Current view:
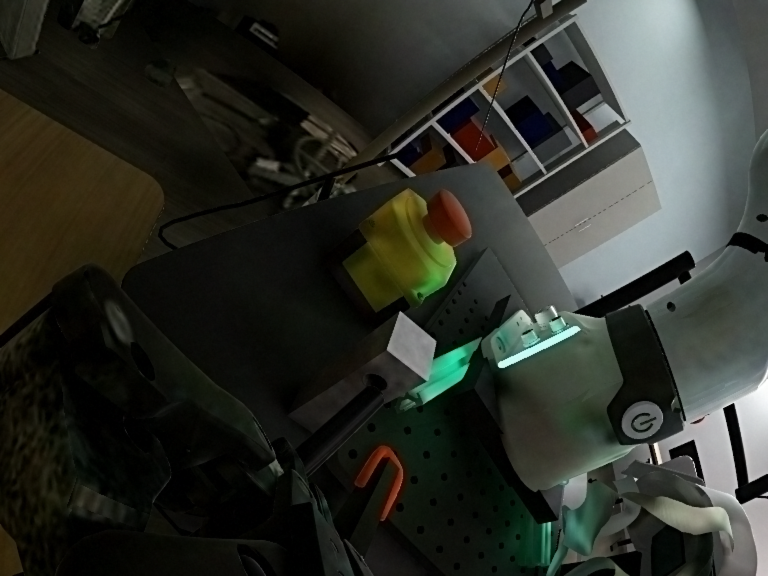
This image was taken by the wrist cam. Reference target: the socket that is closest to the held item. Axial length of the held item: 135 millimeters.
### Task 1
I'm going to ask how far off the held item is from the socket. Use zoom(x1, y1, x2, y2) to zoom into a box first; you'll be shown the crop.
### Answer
zoom(290, 350, 430, 490)
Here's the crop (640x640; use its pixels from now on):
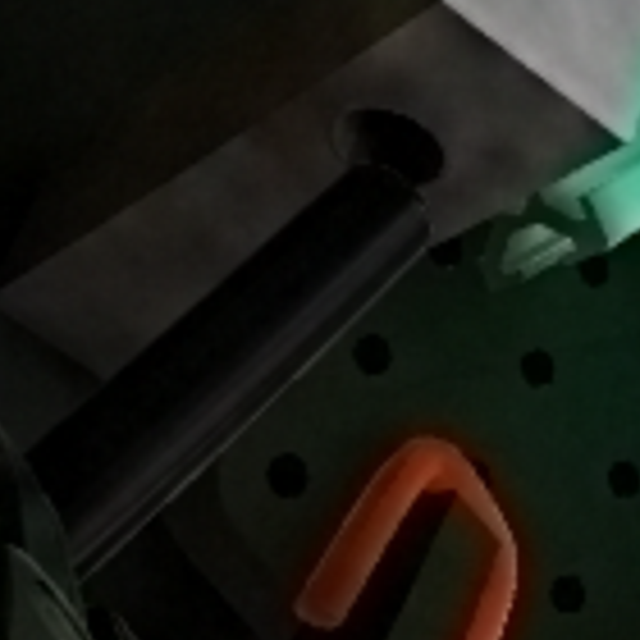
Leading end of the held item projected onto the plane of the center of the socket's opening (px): (407, 162)
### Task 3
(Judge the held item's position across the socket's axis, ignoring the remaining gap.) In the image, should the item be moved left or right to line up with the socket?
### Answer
Left
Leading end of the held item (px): (394, 200)
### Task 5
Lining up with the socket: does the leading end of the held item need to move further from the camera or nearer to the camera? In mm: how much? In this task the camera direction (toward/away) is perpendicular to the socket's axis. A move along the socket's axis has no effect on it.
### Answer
Nearer, 1.1 mm
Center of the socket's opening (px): (387, 148)
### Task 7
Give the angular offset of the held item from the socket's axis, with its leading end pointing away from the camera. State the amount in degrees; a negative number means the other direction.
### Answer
4
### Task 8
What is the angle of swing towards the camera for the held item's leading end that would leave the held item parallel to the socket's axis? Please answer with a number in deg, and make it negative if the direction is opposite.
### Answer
4
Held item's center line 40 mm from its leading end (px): (120, 457)
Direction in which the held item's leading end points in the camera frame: [0.56, -0.36, 0.75]
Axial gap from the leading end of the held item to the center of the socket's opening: 5.1 mm
